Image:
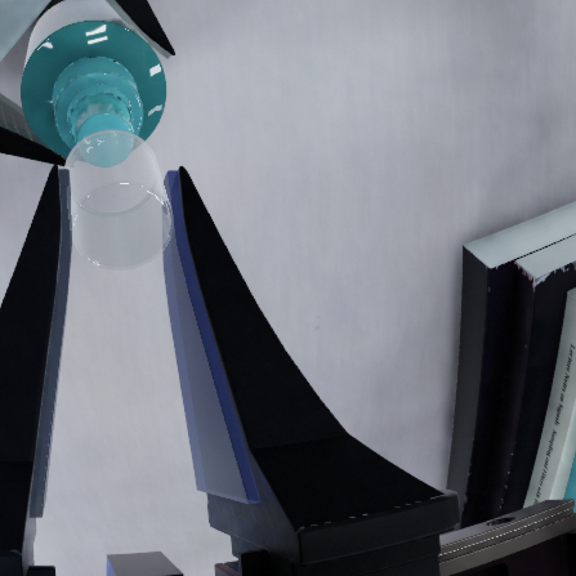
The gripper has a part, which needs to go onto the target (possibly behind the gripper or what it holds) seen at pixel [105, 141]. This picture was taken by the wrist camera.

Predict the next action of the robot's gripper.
Swing the part's tail end 2.4° to the near side, pivoting on its leading end. Then guide it straight on.
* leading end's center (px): [111, 173]
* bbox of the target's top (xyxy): [76, 113, 134, 168]
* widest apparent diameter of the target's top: 58 px
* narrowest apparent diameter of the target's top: 55 px
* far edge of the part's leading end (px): [119, 214]
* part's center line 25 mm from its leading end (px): [122, 228]
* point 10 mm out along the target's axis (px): [108, 155]
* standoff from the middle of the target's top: 23 mm
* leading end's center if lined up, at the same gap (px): [112, 175]
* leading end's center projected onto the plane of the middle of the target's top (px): [104, 139]
